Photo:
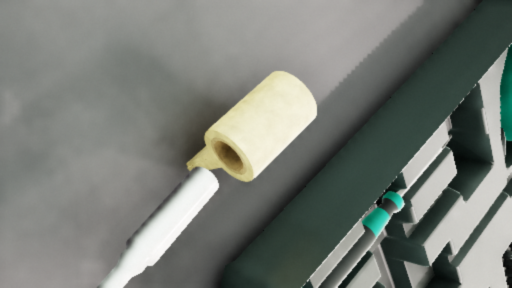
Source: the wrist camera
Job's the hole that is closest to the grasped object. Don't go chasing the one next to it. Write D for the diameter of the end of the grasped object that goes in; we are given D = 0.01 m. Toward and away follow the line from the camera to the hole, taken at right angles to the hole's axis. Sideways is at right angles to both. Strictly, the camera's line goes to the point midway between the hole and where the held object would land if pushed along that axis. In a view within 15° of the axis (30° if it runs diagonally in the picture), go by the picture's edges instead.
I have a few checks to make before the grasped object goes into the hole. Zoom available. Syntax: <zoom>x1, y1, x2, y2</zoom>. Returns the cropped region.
<zoom>120, 90, 300, 270</zoom>
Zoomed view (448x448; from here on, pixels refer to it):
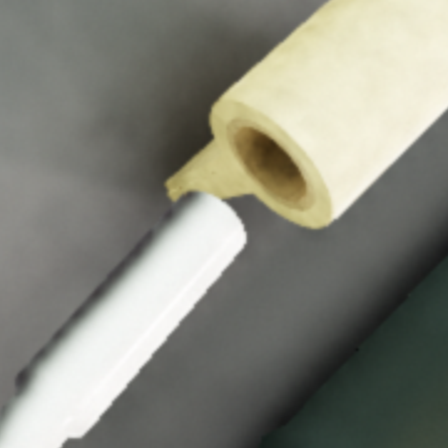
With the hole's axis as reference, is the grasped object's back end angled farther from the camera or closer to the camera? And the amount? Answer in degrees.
12 degrees closer
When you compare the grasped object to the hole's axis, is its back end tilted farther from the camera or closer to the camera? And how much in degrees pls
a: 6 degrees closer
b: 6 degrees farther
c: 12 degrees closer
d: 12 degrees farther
c
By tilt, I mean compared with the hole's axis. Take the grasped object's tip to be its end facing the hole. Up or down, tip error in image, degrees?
Up 5°
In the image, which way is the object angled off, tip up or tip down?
Tip up
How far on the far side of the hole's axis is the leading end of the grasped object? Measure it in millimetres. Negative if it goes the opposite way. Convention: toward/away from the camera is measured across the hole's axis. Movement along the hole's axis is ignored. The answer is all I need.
2.7
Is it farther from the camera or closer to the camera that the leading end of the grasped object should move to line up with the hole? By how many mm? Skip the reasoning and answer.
2.7 mm closer
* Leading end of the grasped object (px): (211, 221)
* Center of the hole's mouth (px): (270, 165)
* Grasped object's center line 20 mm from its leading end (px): (115, 331)
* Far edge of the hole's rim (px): (256, 178)
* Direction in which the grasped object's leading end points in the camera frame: [0.50, -0.60, 0.62]
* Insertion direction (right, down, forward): [0.65, -0.62, 0.45]
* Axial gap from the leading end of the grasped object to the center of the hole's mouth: 9.8 mm
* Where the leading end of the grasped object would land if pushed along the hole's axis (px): (264, 171)
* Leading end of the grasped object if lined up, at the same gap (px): (216, 215)
